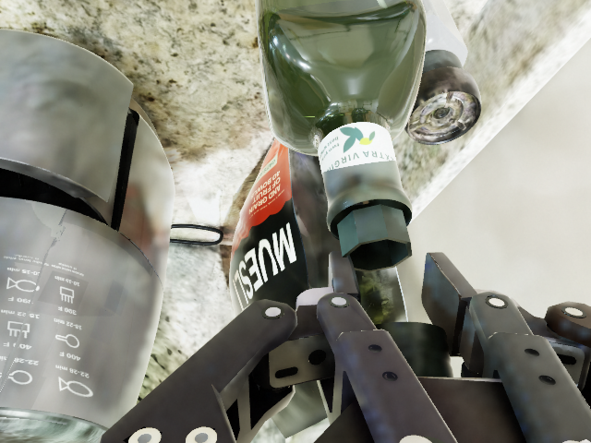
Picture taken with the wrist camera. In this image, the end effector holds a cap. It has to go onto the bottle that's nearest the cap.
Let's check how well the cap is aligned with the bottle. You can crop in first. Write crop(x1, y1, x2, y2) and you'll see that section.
crop(330, 210, 500, 380)
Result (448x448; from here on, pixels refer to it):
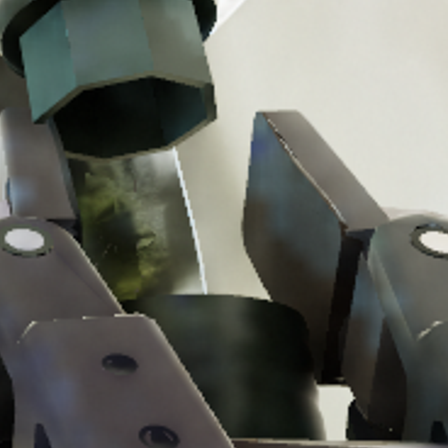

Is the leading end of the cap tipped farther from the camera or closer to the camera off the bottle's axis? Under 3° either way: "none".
none

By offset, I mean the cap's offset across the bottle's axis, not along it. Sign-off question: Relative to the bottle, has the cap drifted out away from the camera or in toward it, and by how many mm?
Out away from the camera, 4.2 mm
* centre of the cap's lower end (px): (177, 332)
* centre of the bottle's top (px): (127, 119)
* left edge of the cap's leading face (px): (53, 340)
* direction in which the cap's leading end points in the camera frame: [0.01, -0.86, 0.51]
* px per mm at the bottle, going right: 7.5
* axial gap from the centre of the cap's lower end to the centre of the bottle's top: 28.4 mm
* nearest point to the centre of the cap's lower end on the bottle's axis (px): (171, 322)
